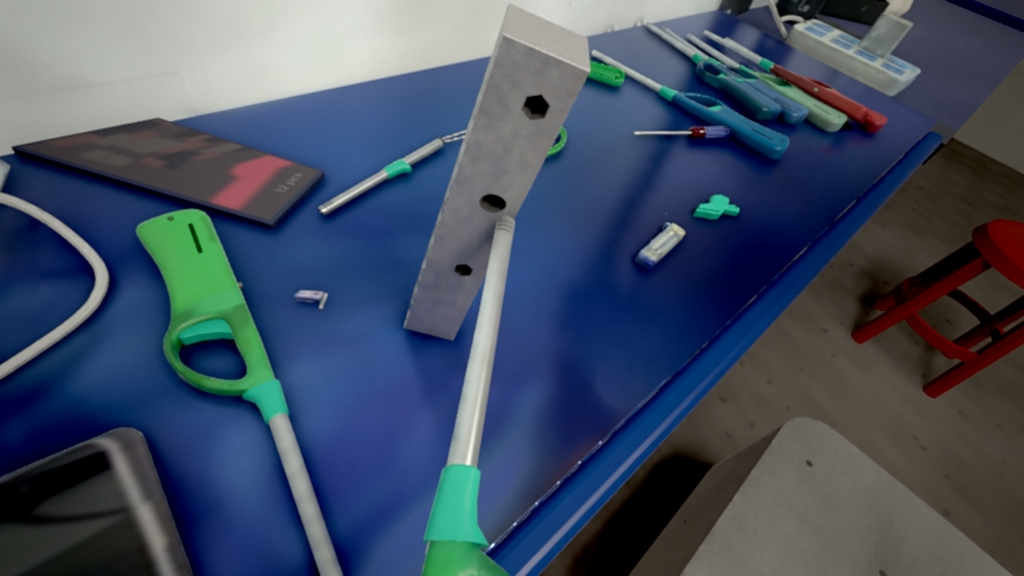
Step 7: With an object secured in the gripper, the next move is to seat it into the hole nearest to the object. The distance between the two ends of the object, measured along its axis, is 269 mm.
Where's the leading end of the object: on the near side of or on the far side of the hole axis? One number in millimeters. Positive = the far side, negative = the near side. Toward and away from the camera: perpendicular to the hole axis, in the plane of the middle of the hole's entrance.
+6.0

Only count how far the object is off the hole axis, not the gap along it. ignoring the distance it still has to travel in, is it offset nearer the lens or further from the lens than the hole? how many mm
further from the lens, 6.0 mm

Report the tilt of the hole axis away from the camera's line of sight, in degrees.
40°

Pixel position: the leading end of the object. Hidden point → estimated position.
(506, 220)

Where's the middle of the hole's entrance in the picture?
(493, 203)

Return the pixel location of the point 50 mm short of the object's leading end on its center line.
(493, 311)

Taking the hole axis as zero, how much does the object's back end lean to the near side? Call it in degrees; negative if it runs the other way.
-1

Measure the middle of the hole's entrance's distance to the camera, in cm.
20.1 cm

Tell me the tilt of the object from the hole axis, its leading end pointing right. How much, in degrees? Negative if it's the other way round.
+1

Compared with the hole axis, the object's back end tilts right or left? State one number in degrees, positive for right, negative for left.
-1

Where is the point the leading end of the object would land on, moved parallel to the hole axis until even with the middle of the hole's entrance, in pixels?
(506, 215)

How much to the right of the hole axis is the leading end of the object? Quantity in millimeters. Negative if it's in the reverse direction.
+6.8
